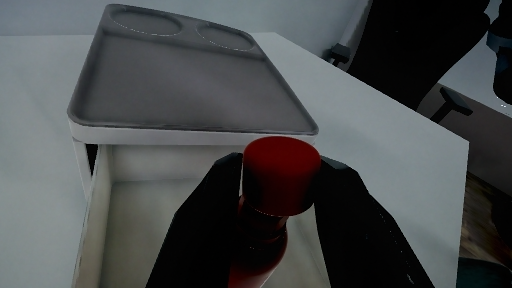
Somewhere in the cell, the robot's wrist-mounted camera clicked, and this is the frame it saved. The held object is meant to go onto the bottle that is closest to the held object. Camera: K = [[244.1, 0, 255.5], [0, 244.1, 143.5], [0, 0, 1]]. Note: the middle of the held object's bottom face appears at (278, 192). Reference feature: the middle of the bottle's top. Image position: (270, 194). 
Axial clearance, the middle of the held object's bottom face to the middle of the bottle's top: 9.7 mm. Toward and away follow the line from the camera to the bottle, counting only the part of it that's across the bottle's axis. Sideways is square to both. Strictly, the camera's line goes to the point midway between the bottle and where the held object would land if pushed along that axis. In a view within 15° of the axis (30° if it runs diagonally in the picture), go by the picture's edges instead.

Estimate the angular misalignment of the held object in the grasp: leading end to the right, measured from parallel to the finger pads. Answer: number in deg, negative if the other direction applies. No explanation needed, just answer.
-1
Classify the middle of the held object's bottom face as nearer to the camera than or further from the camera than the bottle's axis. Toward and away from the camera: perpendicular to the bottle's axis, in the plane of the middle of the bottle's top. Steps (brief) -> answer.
Leading end at (278, 192), bottle at (270, 194)
Gap along the axis ≈ 9.7 mm
Pushed straight on, it lands at (270, 205)
Its miss has a component of 9.0 px nearer to the camera
Scale that way ≈ 1.65 px/mm
Offset = 9.0 / 1.65 = 5.5 mm
=> nearer
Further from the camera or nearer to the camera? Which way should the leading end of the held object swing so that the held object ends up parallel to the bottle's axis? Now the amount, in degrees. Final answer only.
further, 7°
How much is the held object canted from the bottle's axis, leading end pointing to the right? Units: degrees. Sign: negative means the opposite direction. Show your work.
Leading end at (278, 192)
20 mm back along its center line: (282, 150)
If it were straight, that would be at (296, 159)
The difference has a component of 17.0 px to the left
At about 2.65 px/mm, that's 17.0 / 2.65 = 6.4 mm
Its top leans asin(6.4 / 20) = 19° that way, so its leading end points to the right
=> +19
